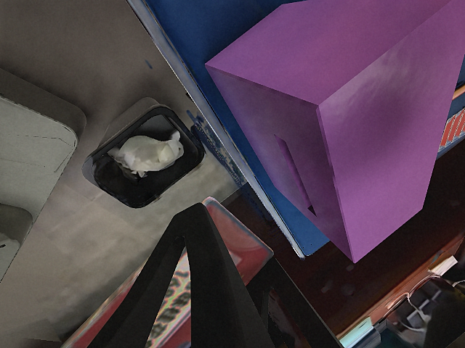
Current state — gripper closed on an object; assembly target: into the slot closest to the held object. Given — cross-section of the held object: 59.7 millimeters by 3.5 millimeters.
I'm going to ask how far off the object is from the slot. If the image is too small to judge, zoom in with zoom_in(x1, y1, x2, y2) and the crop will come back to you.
zoom_in(100, 68, 380, 348)
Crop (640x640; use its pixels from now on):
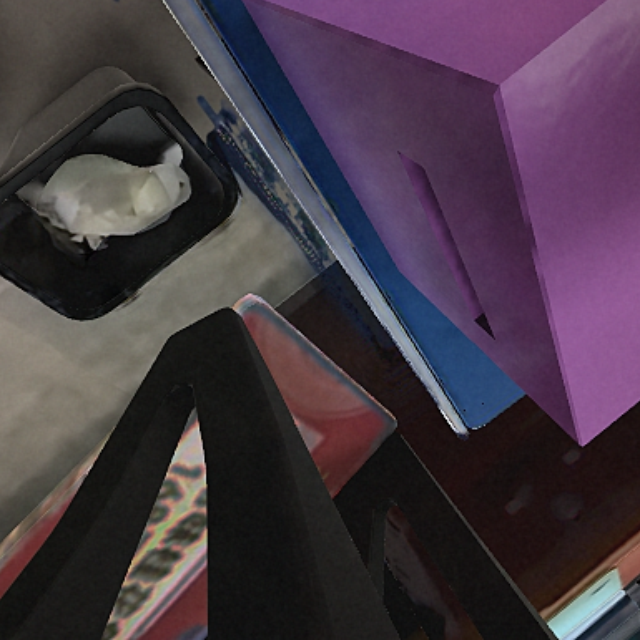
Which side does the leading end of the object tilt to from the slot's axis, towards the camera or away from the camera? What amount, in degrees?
2 deg away
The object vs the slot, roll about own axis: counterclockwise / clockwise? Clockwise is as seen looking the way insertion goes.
counterclockwise
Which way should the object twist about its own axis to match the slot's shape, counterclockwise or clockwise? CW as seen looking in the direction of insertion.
clockwise
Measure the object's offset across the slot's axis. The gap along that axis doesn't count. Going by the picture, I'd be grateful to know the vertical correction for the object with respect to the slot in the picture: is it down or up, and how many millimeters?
Up, 1.9 mm
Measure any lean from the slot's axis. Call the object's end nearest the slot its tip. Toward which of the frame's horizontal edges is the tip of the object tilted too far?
Toward the top edge
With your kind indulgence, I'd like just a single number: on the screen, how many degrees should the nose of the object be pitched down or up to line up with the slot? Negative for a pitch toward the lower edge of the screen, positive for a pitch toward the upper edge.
-8°
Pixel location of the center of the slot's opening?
(454, 261)
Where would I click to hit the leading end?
(337, 366)
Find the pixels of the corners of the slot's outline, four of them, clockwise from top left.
(396, 150), (423, 167), (495, 340), (474, 320)
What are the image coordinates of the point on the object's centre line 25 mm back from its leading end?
(255, 453)
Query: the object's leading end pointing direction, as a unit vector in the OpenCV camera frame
[0.70, -0.71, 0.08]
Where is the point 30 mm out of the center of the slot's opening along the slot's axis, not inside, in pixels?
(349, 345)
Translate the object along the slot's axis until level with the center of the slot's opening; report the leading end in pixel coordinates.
(462, 266)
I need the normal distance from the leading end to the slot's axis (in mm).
3.2
